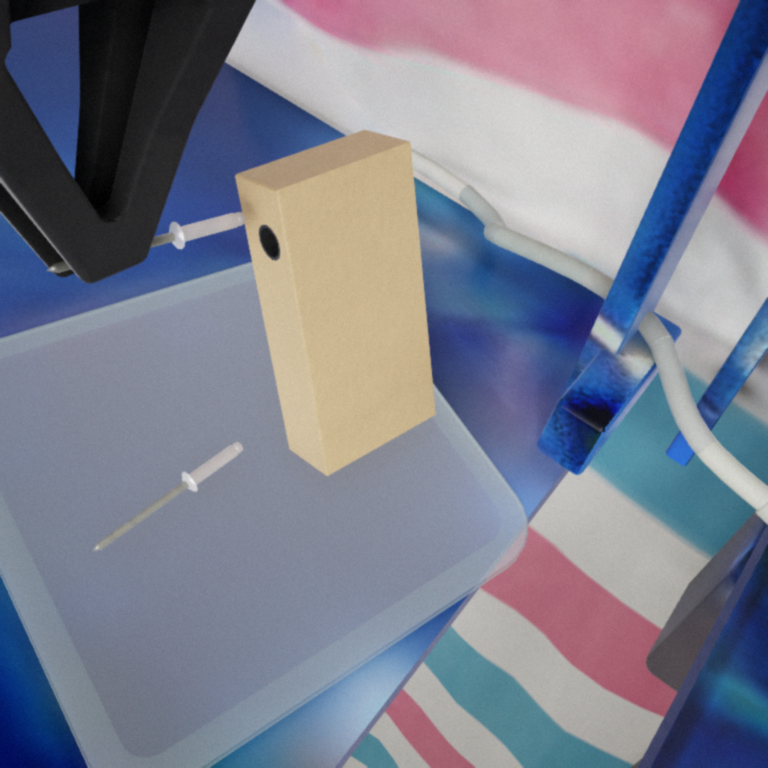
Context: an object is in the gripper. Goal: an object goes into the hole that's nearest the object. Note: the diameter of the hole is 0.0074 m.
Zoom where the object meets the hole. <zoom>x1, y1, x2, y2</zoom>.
<zoom>120, 110, 330, 320</zoom>
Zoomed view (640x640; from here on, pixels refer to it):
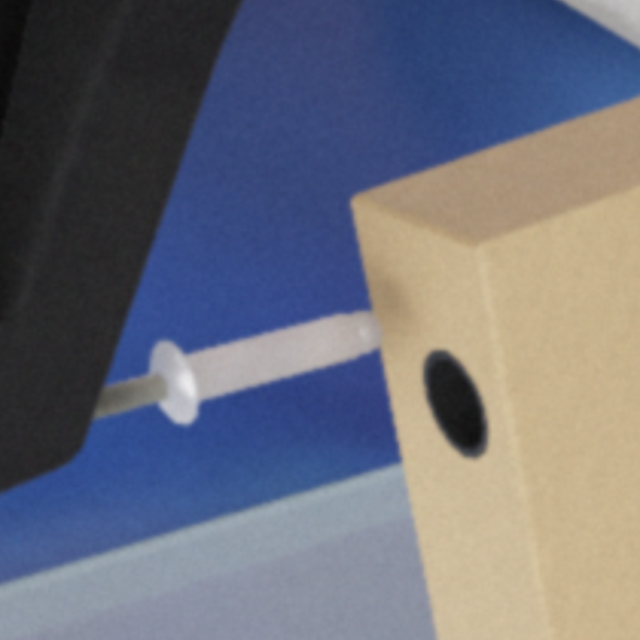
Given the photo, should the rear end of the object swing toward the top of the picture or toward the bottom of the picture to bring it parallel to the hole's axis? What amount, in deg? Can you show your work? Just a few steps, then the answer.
Leading end at (379, 327)
20 mm back along its center line: (142, 391)
If it were straight, that would be at (143, 415)
The difference has a component of 23.3 px toward the top of the picture
At about 14.34 px/mm, that's 23.3 / 14.34 = 1.6 mm
Its rear end leans asin(1.6 / 20) = 5° that way, so its leading end points toward the bottom of the picture
Answer: Down, 5 degrees
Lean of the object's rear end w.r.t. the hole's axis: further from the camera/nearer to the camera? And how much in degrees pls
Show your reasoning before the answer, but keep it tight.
Leading end at (379, 327)
20 mm back along its center line: (142, 391)
If it were straight, that would be at (143, 415)
The difference has a component of 7.1 px nearer to the camera
At about 5.08 px/mm, that's 7.1 / 5.08 = 1.4 mm
Its rear end leans asin(1.4 / 20) = 4° that way, so its leading end points further from the camera
Answer: Nearer, 4 degrees
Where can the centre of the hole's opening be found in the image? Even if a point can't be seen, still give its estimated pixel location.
(455, 404)
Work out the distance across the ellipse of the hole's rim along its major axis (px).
97 px
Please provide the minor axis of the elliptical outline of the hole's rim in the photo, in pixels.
43 px
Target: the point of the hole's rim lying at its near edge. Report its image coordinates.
(476, 397)
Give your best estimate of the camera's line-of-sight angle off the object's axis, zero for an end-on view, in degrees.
60 degrees
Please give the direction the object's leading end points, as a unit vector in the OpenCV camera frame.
[0.76, -0.33, 0.56]
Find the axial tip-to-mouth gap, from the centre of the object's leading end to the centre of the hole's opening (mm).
3.2 mm
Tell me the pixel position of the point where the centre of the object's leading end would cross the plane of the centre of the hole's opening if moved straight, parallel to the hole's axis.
(415, 314)
